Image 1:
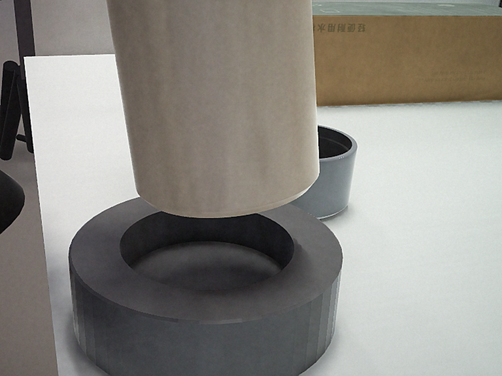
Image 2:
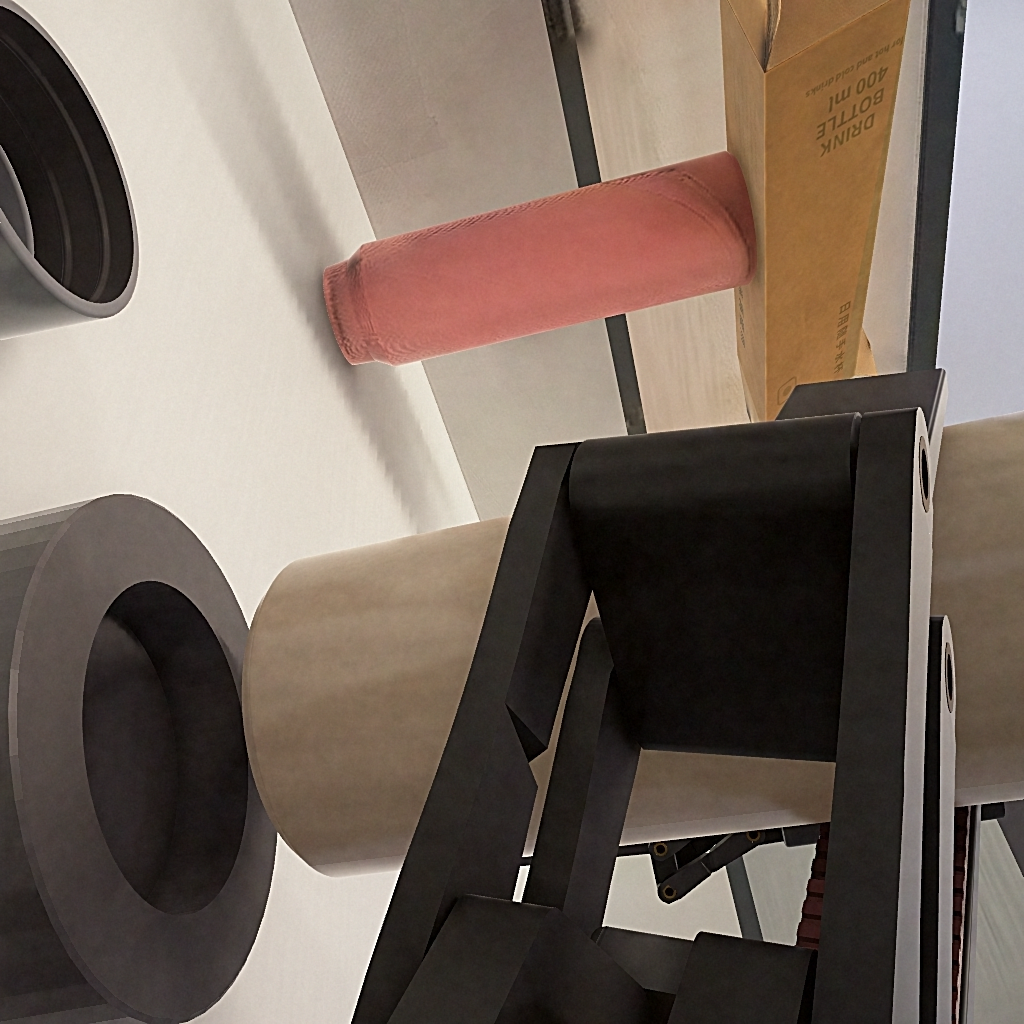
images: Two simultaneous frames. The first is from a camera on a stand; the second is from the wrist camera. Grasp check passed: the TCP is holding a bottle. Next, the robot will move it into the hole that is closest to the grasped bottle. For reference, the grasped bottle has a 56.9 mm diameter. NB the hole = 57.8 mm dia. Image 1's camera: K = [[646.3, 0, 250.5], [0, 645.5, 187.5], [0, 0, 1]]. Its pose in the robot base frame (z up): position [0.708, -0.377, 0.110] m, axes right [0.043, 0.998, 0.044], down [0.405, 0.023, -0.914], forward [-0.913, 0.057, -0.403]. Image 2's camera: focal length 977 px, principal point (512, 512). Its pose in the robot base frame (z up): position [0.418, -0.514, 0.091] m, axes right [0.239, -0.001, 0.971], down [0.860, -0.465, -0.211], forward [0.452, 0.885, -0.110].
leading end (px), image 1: (228, 184)
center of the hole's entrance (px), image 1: (207, 242)
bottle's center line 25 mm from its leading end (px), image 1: (220, 106)
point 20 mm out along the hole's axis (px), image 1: (208, 187)
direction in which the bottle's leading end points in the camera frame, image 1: [0.08, 0.93, 0.36]
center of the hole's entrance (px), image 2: (177, 741)
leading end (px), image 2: (318, 713)
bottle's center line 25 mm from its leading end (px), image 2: (446, 693)
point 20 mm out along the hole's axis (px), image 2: (284, 719)
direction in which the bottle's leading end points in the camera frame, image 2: [-0.95, 0.19, 0.24]
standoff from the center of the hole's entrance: 23.5 mm
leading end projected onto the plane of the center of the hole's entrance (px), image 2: (198, 737)
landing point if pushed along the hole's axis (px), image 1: (226, 249)
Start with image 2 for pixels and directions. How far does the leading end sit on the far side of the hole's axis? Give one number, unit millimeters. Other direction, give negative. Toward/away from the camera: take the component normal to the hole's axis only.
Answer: 7.8
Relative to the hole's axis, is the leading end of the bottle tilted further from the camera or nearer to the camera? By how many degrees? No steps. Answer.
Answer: further, 7.4 degrees
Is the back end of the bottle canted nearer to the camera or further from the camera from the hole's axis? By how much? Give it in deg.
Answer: nearer, 7.4 degrees
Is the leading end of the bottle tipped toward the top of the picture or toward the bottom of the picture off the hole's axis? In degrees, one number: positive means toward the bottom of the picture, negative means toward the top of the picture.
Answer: -1.9
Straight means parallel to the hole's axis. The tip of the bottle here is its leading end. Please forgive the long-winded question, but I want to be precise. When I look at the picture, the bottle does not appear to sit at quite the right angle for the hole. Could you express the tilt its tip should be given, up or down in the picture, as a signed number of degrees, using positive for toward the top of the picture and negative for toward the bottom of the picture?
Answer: -1.9°
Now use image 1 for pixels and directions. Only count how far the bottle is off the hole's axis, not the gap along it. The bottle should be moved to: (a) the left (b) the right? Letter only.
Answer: a
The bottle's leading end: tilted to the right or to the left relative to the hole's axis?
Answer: right
